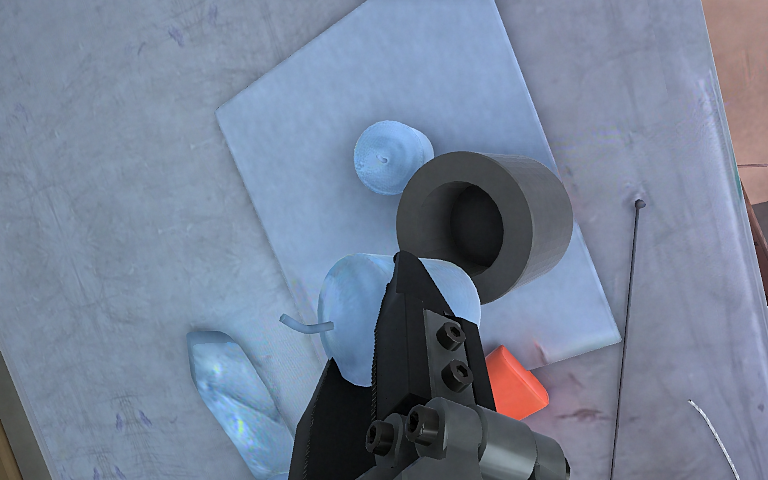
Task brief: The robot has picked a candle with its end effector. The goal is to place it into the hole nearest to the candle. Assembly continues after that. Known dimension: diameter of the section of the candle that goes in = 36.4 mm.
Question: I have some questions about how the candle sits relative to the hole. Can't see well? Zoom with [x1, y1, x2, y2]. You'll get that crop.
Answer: [140, 60, 560, 480]
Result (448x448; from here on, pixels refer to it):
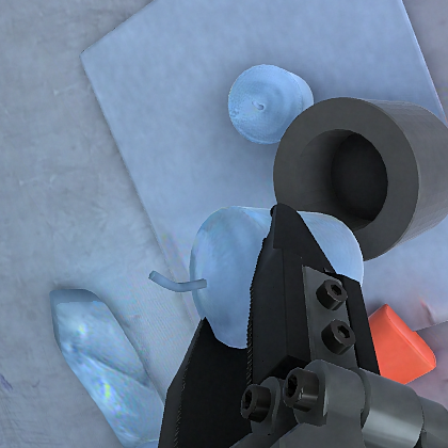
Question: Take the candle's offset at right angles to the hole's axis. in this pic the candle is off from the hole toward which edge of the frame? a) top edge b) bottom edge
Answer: b
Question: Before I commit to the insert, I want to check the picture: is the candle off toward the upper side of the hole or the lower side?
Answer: It's off toward the lower side in the picture.
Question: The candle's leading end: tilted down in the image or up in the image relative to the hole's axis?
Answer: Down
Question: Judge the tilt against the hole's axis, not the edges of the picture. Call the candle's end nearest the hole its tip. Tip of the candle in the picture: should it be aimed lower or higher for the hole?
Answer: higher
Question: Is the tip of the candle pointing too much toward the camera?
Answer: Yes
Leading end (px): (323, 264)
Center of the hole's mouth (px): (338, 181)
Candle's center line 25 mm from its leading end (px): (269, 271)
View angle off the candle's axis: 39 degrees
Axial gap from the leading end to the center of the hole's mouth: 23.9 mm
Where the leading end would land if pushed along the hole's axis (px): (356, 249)
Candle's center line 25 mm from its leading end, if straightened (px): (278, 284)
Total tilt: 11 degrees
